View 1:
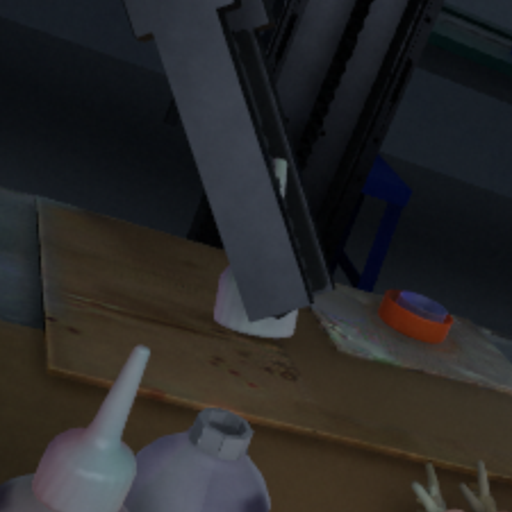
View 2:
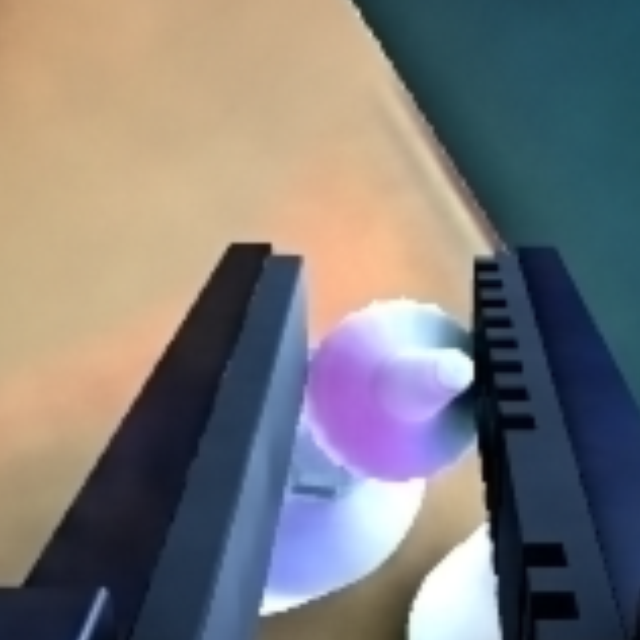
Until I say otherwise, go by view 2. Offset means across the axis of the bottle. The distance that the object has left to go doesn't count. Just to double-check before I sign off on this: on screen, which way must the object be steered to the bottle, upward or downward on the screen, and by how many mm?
Upward, 1.5 mm
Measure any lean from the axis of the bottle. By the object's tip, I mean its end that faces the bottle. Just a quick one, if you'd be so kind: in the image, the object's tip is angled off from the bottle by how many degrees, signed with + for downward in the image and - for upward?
-13°
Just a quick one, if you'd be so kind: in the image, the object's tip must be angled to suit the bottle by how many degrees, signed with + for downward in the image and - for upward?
+13°
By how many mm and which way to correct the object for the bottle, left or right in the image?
4.6 mm left
